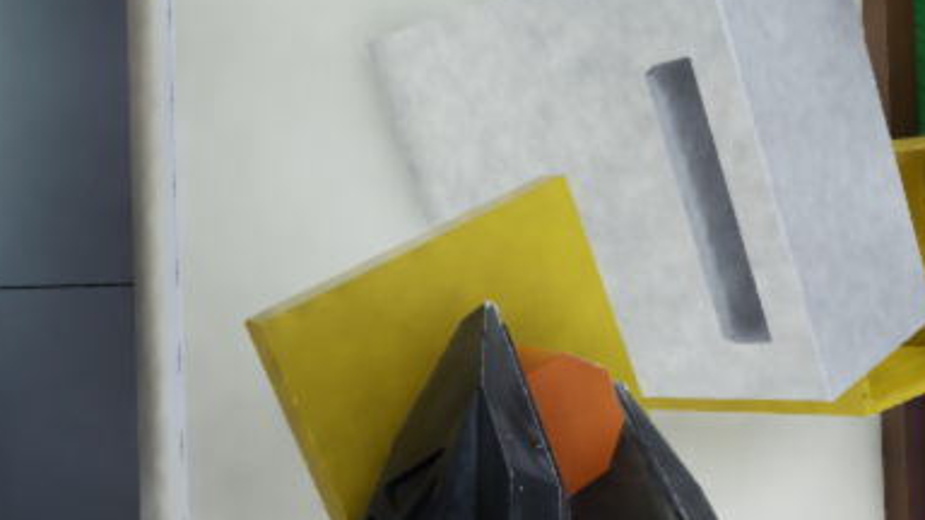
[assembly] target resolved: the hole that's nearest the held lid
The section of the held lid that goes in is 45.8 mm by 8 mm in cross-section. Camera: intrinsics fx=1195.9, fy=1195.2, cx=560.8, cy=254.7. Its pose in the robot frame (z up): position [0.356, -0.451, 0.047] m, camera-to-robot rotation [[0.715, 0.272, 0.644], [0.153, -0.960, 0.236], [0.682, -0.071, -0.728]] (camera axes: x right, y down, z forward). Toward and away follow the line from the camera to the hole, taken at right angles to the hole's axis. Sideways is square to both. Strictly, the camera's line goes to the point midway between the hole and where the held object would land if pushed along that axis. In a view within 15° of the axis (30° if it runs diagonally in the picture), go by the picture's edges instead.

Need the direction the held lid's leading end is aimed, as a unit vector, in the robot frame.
[0.76, 0.63, 0.18]
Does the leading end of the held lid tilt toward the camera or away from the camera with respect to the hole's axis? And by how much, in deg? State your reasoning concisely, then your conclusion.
If it were straight, the held lid would be seen about 49° from end-on
It's seen about 60° from end-on
Its back end leans 60 - 49 = 11° away from the camera, so its leading end points toward the camera
=> toward, 11°
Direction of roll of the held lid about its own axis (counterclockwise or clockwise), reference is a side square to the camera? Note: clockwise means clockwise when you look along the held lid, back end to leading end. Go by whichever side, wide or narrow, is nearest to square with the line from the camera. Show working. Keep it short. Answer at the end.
Across its leading end, its midline runs from [549, 175] to [653, 467]
Square to the camera, that would run from [521, 186] to [686, 467]
So it's rolled about 21° clockwise
=> clockwise
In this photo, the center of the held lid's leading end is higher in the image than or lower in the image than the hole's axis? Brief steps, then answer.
Leading end at [603, 325], hole at [708, 206]
Gap along the axis ≈ 32.4 mm
Pushed straight in, it lands at [734, 246]
Its miss has a component of 48.5 px down in the image
Scale that way ≈ 6.3 px/mm
Offset = 48.5 / 6.3 = 7.7 mm
=> lower
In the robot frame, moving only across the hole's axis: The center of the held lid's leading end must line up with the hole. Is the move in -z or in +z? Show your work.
Move down in the image ≈ -7.7 mm, along [0.56, -0.77, 0.31]
Move away from the camera ≈ 0.5 mm, along [0.19, -0.25, -0.95]
z: -7.7 × 0.31 + 0.5 × -0.95 = -2.9 mm
=> -z
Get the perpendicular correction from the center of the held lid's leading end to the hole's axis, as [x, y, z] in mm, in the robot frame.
[-4.2, 5.8, -2.9]
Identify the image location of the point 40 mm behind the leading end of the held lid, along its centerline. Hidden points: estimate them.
[362, 467]
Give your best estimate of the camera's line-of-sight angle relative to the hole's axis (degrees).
42°
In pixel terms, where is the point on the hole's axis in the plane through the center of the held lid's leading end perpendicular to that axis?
[573, 279]
